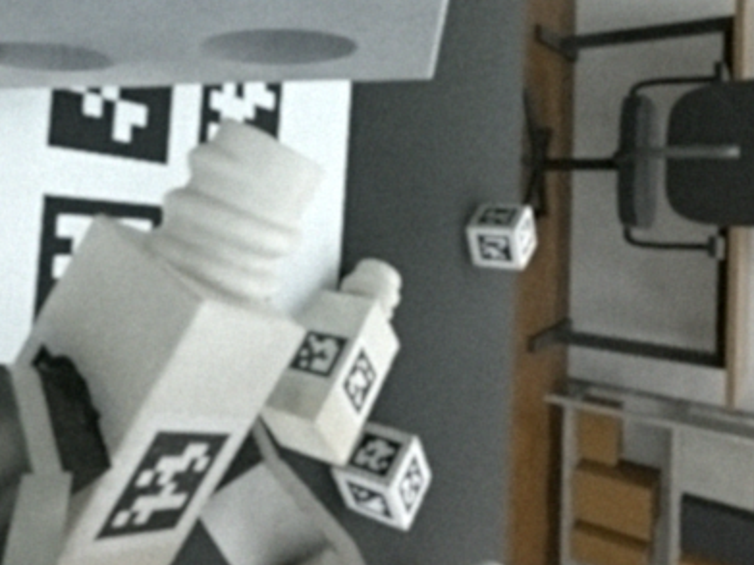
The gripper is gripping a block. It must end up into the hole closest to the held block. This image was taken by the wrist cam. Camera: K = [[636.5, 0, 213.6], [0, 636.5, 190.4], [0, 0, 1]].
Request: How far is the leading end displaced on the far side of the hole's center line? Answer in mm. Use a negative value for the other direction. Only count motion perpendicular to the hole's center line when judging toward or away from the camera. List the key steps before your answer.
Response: Leading end at [275, 143], hole at [276, 49]
Gap along the axis ≈ 15.8 mm
Pushed straight in, it lands at [278, 51]
Its miss has a component of 2.2 px away from the camera
Scale that way ≈ 1.31 px/mm
Offset = 2.2 / 1.31 = 1.7 mm
Answer: 1.7
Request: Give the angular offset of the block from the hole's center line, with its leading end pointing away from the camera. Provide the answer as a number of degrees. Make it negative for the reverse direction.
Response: 0
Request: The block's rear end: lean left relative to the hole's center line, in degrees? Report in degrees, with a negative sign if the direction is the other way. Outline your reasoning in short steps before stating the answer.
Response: Leading end at [275, 143]
50 mm back along its center line: [132, 393]
If it were straight, that would be at [268, 436]
The difference has a component of 136.6 px left
At about 5.76 px/mm, that's 136.6 / 5.76 = 23.7 mm
Its rear end leans asin(23.7 / 50) = 28° that way, so its leading end points right
Answer: 28
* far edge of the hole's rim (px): [276, 64]
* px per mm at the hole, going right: 6.0
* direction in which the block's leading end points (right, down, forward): [0.49, -0.87, -0.05]
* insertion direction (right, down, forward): [0.03, -1.00, 0.00]
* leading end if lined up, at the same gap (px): [274, 143]
